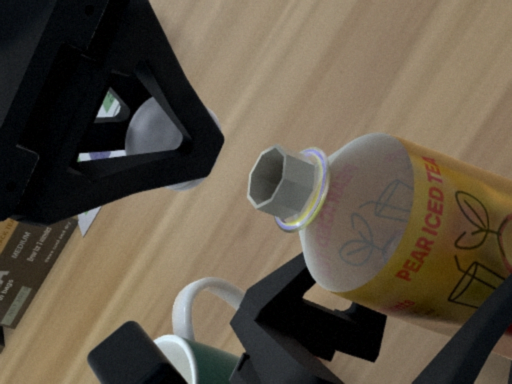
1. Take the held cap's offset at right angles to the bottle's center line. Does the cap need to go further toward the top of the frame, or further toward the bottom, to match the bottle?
Further toward the top

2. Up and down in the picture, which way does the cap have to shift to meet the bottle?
Up

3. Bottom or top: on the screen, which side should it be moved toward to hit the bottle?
top

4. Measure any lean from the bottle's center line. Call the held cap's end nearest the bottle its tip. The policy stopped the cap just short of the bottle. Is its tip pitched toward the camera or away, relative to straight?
Its tip is pitched away from the camera.

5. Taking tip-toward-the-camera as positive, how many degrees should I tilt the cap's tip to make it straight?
18 degrees

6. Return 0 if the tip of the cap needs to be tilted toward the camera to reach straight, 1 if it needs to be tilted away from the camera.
0
